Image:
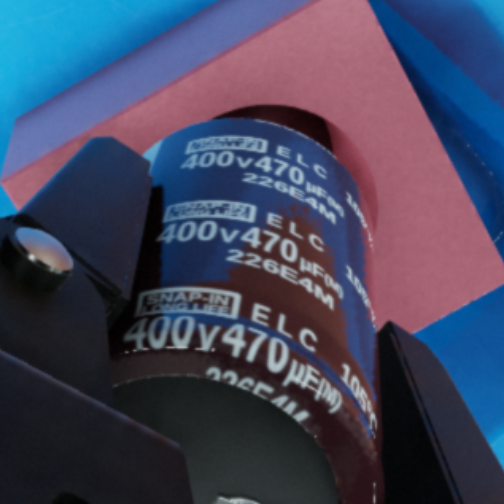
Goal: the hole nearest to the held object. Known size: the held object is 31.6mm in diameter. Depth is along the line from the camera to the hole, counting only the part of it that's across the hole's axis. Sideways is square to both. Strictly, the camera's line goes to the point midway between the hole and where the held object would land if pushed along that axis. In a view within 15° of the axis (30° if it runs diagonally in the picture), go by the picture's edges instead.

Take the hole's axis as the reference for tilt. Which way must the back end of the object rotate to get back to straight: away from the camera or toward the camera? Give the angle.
Toward the camera, 2.9°
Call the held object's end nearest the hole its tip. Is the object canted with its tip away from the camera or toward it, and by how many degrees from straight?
Tip toward the camera, 2.9°
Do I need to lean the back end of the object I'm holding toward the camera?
Yes.
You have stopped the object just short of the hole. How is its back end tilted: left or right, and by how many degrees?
Left, 16.1°
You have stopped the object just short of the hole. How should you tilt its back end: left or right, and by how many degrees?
Right, 16.1°
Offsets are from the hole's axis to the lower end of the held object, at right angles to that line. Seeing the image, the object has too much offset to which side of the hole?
The left
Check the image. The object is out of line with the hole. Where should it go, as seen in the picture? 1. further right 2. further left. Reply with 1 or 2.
1
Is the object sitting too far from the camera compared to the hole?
No
